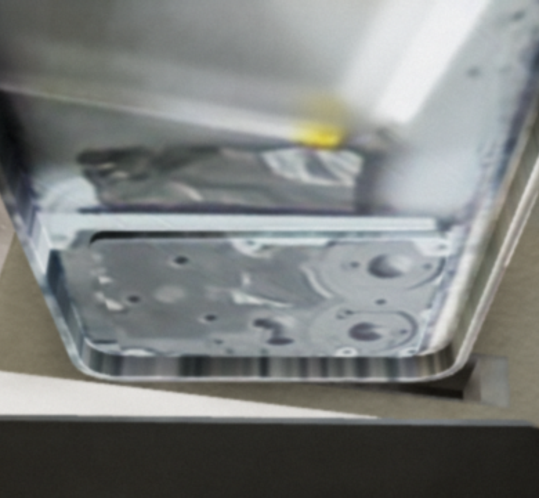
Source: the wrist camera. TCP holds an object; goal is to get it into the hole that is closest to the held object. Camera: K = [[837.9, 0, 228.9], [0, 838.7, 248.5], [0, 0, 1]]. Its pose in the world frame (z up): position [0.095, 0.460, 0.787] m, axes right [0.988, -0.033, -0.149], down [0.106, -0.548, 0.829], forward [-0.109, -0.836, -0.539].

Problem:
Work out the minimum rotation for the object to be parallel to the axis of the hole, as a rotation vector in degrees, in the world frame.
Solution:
[1, 0, 0]

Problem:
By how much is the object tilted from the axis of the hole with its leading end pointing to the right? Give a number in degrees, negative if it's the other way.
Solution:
0

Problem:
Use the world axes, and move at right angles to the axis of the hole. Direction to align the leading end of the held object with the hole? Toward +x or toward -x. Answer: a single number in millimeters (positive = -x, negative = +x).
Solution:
-4

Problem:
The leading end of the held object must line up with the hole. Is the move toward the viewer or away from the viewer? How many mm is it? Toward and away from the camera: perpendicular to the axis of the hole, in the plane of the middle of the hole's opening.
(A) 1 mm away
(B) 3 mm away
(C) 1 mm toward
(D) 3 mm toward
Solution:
B

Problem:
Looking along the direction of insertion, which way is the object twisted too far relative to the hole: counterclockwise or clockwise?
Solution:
counterclockwise

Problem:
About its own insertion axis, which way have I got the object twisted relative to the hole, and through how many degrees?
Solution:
Counterclockwise, through 7 degrees.

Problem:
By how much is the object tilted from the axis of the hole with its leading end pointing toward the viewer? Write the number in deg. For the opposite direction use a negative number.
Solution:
1

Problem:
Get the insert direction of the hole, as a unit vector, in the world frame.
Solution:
[0.00, -1.00, 0.00]

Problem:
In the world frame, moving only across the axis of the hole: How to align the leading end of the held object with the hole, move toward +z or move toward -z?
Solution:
-z

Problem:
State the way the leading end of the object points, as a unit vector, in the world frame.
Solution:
[0.00, -1.00, 0.01]
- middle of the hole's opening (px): (285,356)
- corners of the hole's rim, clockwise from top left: (104,314), (480,356), (480,401), (93,355)
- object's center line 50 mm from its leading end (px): (265,224)
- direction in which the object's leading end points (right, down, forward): [0.04, 0.56, 0.83]
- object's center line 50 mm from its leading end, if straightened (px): (266,228)
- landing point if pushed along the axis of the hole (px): (265,368)
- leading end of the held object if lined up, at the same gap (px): (285,353)
